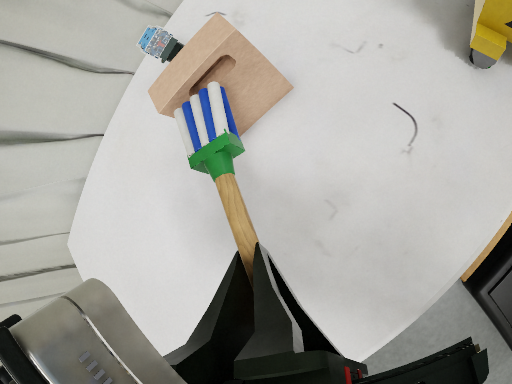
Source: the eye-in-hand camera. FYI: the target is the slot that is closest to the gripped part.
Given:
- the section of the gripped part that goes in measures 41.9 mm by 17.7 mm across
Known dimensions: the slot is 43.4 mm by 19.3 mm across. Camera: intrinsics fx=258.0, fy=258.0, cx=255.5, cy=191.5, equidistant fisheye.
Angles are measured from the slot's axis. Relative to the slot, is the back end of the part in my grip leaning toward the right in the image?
No
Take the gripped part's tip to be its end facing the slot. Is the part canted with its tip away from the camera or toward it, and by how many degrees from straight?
Tip away from the camera, 3°
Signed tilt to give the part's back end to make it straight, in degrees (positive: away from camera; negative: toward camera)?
+3°
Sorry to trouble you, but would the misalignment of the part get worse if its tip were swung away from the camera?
Yes
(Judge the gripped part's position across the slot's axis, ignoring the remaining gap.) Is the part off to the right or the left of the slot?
It's off to the left.
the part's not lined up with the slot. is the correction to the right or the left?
to the right
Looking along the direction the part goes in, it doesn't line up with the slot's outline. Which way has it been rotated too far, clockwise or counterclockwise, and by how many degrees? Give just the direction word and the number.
clockwise 4
